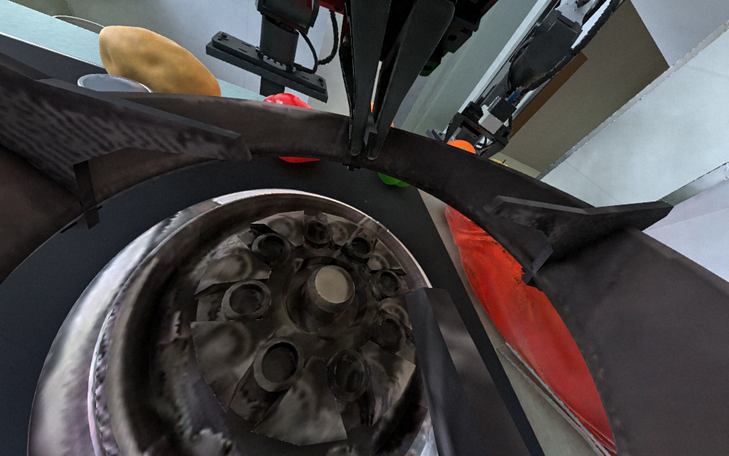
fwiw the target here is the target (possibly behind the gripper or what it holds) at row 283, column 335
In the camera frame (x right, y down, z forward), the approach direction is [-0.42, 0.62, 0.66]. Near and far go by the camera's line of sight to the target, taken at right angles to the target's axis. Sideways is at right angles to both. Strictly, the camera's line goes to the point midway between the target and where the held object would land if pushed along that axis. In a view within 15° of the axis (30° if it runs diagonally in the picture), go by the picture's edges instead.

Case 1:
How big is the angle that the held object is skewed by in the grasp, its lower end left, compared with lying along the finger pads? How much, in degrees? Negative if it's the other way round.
0
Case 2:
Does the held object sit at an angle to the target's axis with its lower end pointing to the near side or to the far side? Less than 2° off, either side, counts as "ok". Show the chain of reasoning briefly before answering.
If it were straight, the held object would be seen about 40° from end-on
It's seen about 44° from end-on
Its top leans 44 - 40 = 4° to the far side, so its lower end points to the near side
So: near side
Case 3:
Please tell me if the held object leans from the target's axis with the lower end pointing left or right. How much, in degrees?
right, 12°
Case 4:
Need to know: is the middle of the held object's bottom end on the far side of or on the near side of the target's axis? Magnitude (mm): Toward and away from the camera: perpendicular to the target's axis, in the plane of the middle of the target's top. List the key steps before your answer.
Lower end at (355, 262), target at (335, 283)
Gap along the axis ≈ 39.4 mm
Pushed straight on, it lands at (330, 296)
Its miss has a component of 13.2 px to the near side
Scale that way ≈ 1.43 px/mm
Offset = 13.2 / 1.43 = 9.2 mm
So: near side, 9.2 mm
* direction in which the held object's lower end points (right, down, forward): [-0.27, 0.76, 0.59]
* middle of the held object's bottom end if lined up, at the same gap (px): (360, 248)
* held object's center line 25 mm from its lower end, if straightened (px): (379, 231)
